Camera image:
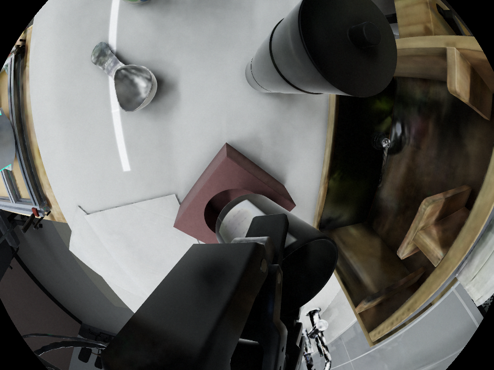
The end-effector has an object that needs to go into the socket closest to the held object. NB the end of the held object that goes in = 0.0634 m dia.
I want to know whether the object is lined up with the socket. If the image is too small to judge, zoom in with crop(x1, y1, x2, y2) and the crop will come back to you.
crop(140, 110, 350, 320)
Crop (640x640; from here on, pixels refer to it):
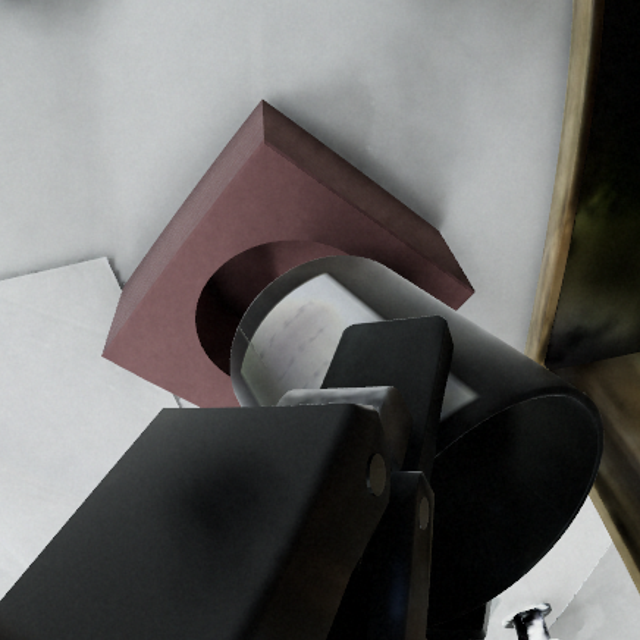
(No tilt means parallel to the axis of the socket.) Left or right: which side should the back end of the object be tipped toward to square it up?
Left
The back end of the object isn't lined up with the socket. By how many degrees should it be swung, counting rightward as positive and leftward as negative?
-18°
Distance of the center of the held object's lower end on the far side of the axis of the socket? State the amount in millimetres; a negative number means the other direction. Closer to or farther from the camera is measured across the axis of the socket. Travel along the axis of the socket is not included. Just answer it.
-4
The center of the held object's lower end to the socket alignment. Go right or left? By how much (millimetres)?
Left, 10 mm
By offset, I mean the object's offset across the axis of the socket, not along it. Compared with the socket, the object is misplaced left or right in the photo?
Right
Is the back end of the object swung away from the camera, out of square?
No
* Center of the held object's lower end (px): x=326, y=349
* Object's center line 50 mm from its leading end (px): x=409, y=439
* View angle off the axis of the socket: 37°
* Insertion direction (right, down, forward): [-0.11, -0.46, 0.88]
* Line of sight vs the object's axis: 37°
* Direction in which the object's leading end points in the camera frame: [-0.40, -0.27, 0.88]
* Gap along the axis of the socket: 21 mm
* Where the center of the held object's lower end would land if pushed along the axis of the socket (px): x=318, y=309
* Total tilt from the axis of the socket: 20°
